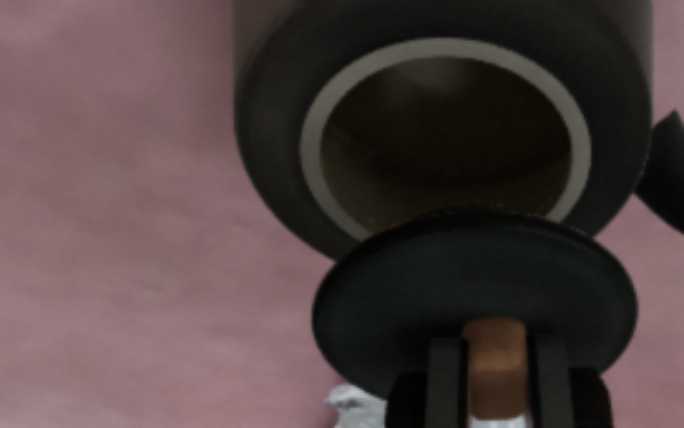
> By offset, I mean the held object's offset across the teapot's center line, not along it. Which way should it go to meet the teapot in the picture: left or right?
Left
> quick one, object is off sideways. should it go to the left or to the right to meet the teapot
to the left
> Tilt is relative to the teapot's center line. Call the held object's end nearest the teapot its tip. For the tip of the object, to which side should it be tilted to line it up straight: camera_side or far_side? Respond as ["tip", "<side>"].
["tip", "far_side"]
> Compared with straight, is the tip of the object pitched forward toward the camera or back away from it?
The tip is pitched forward toward the camera.
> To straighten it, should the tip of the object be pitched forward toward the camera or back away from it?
The tip should be pitched back away from the camera.
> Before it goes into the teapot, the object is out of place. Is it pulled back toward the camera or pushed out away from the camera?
Pushed out
